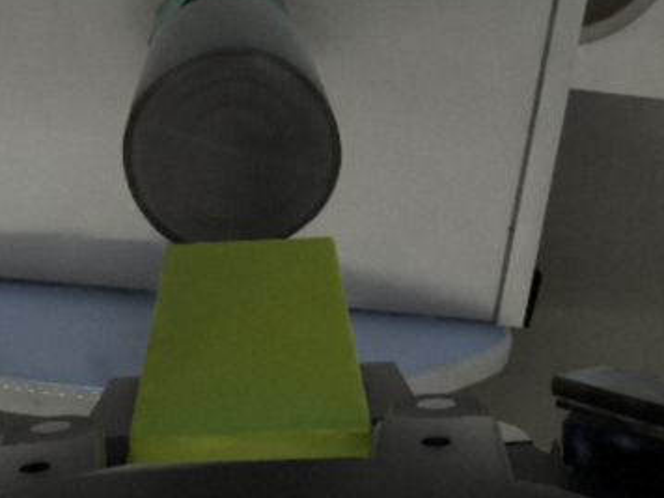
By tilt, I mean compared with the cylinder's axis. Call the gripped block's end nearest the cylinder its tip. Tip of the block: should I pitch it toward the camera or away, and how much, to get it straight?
Toward, 2°
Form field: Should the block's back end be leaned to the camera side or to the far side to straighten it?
The back end should be leaned 2° to the far side.
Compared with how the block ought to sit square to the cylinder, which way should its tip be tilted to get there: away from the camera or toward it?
Toward it
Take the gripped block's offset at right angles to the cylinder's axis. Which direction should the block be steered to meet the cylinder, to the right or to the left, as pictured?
It should be steered to the left.
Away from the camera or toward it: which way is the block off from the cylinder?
away
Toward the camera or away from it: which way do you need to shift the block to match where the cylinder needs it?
Toward
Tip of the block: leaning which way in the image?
Right
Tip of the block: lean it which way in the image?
Left
